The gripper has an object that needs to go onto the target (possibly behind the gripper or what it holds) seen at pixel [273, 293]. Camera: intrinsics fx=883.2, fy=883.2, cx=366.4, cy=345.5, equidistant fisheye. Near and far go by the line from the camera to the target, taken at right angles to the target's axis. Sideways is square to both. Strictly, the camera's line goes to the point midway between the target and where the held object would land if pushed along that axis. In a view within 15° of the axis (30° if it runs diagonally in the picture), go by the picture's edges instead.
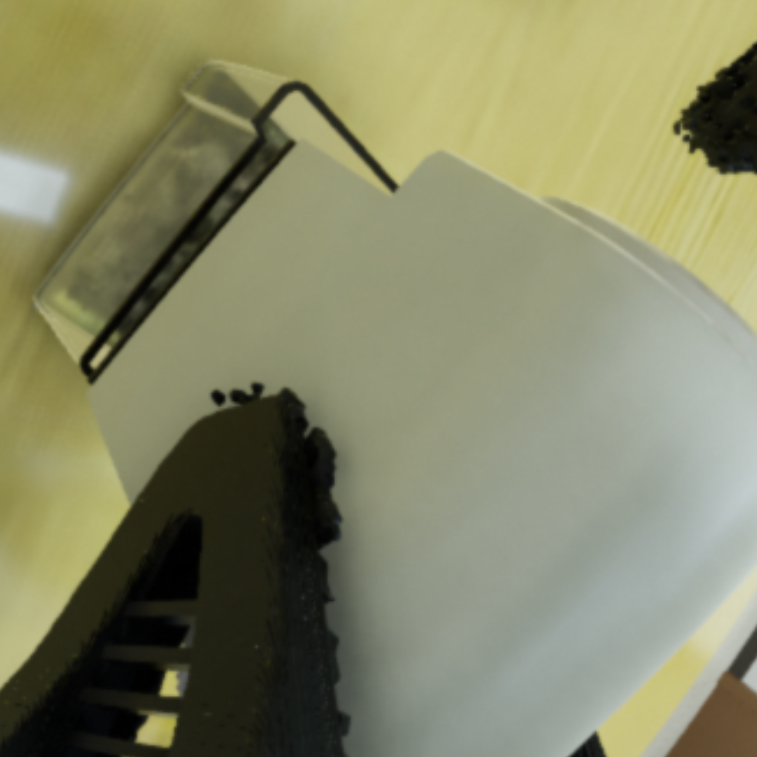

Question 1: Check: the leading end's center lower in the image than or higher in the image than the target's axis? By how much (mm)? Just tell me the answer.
4.1 mm lower
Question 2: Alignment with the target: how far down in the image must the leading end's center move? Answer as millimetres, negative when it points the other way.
-4.1
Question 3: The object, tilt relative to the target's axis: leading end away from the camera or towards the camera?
away
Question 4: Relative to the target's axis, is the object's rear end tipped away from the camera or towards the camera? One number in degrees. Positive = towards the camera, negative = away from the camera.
6
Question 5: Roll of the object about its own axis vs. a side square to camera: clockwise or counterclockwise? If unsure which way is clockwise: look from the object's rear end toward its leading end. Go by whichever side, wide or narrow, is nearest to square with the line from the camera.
counterclockwise
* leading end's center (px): (293, 341)
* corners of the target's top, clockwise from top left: (298, 70), (447, 237), (255, 476), (61, 363)
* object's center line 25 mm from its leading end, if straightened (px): (384, 418)
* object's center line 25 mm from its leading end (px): (363, 423)
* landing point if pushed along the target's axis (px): (266, 319)
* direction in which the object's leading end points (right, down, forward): [-0.45, -0.45, 0.77]
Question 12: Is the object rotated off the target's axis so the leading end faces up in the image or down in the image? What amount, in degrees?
5° up
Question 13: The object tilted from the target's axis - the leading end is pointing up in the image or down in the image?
up
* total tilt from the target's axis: 8°
